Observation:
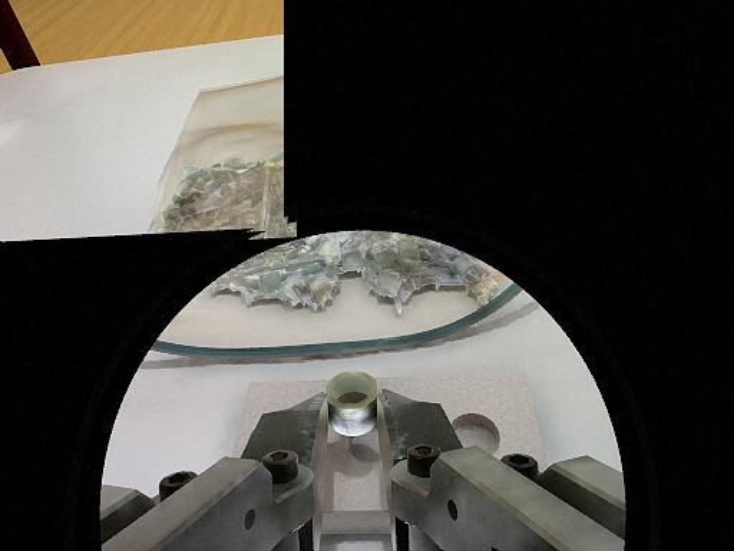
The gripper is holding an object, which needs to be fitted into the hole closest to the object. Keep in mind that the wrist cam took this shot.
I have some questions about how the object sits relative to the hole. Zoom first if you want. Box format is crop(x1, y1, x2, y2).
crop(280, 370, 430, 520)
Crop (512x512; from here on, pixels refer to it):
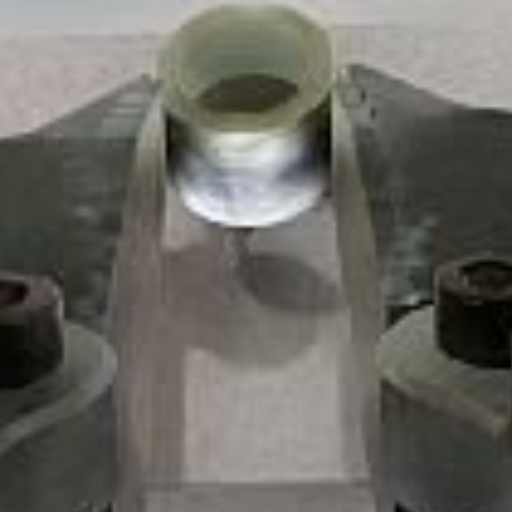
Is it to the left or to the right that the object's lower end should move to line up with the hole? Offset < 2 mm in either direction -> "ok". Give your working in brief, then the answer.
Leading end at (255, 167), hole at (310, 233)
Gap along the axis ≈ 16.3 mm
Pushed straight in, it lands at (276, 266)
Its miss has a component of 40.1 px to the left
Scale that way ≈ 11.15 px/mm
Offset = 40.1 / 11.15 = 3.6 mm
So: right
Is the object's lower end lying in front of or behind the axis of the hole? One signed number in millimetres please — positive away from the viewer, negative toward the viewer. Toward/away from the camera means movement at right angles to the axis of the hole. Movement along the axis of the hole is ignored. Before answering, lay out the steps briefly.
Leading end at (255, 167), hole at (310, 233)
Gap along the axis ≈ 16.3 mm
Pushed straight in, it lands at (276, 266)
Its miss has a component of 24.5 px toward the viewer
Scale that way ≈ 10.3 px/mm
Offset = 24.5 / 10.3 = 2.4 mm
So: -2.4
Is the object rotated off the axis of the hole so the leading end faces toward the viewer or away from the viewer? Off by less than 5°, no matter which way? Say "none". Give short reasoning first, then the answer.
Leading end at (255, 167)
10 mm back along its center line: (245, 78)
If it were straight, that would be at (239, 99)
The difference has a component of 20.2 px away from the viewer
At about 10.76 px/mm, that's 20.2 / 10.76 = 1.9 mm
Its tail end leans asin(1.9 / 10) = 11° that way, so its leading end points toward the viewer
So: toward
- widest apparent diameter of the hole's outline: 171 px
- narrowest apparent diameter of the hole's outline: 156 px
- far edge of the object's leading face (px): (242, 105)
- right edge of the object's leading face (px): (340, 153)
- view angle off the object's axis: 43°
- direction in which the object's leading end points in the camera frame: [0.06, 0.85, 0.52]
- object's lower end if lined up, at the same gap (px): (292, 133)
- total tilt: 12°
